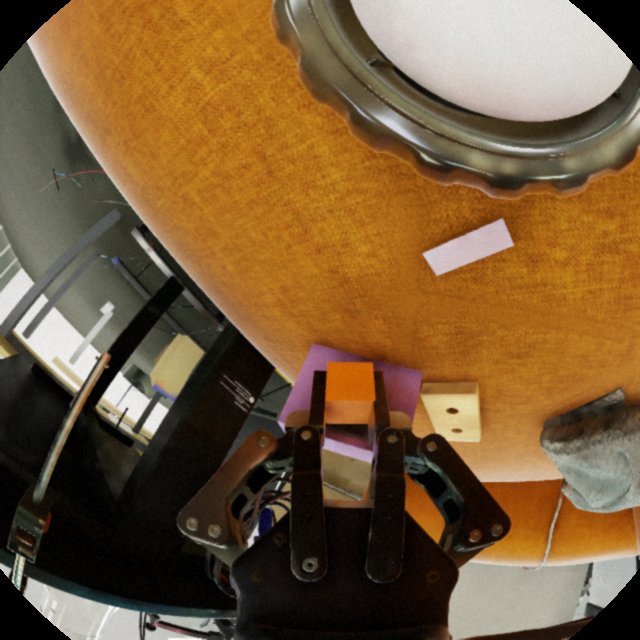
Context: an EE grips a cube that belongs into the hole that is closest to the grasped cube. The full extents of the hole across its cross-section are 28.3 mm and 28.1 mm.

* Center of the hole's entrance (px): (348, 409)
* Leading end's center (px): (348, 405)
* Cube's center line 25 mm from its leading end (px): (350, 380)
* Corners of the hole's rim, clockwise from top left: (333, 383), (376, 395), (363, 436), (318, 423)
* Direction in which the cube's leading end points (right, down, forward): [0.04, 0.75, 0.66]
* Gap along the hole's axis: 5.4 mm
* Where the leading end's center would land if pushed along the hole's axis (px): (348, 408)
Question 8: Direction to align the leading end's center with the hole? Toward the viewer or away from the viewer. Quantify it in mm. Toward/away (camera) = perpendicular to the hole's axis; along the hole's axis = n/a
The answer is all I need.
Toward, 0.4 mm
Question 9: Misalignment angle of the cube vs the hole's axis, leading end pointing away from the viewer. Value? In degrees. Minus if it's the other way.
-9.5
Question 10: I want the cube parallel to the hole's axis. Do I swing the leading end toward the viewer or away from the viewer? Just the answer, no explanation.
Away
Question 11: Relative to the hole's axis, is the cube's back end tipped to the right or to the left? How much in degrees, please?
Right, 0.5 deg
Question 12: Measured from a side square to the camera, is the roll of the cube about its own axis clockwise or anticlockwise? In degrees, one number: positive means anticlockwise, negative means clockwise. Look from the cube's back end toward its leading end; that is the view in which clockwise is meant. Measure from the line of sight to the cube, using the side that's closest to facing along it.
3.8
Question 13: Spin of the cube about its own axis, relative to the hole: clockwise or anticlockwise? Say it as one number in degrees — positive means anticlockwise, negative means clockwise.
17.2
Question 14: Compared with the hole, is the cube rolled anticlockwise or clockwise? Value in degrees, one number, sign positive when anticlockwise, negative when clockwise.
17.2
